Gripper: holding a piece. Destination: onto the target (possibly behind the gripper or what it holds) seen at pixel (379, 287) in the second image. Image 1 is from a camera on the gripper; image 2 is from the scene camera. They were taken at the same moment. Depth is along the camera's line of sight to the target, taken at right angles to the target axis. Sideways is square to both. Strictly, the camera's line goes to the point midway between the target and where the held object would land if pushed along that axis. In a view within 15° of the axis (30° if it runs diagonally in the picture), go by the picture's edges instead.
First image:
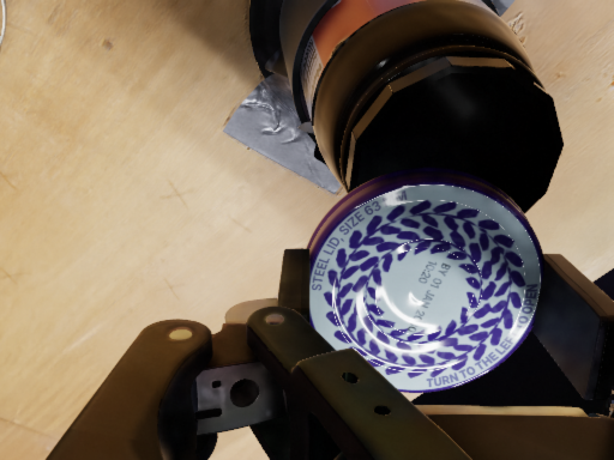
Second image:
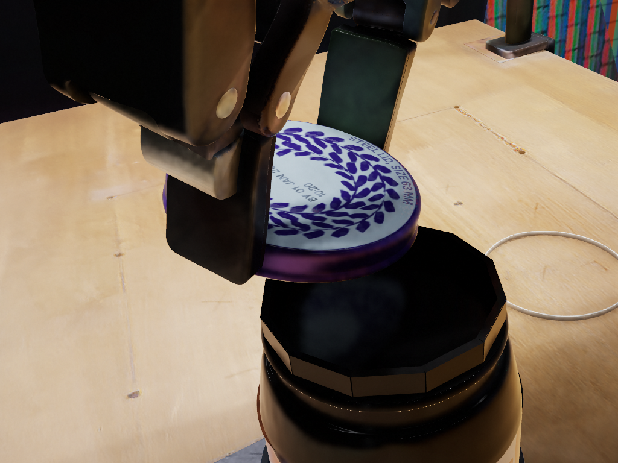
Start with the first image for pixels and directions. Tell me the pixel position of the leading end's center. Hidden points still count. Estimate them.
(419, 281)
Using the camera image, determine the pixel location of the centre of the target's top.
(455, 168)
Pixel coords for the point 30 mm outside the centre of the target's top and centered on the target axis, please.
(494, 233)
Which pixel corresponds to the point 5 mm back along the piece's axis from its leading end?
(422, 289)
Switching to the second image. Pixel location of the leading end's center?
(292, 201)
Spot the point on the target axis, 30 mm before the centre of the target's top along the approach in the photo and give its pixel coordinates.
(370, 181)
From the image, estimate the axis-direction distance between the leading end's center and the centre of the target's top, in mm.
14 mm
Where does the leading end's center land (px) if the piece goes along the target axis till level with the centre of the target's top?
(299, 244)
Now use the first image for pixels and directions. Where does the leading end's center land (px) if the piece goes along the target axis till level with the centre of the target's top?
(407, 250)
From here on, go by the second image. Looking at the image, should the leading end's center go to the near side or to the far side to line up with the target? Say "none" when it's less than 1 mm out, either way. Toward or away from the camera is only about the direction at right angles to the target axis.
Near side
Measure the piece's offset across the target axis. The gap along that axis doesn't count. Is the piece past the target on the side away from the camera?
Yes
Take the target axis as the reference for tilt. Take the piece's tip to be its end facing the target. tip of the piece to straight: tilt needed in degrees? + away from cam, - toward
-2°
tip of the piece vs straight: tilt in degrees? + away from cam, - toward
+2°
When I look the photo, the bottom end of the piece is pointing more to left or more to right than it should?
left
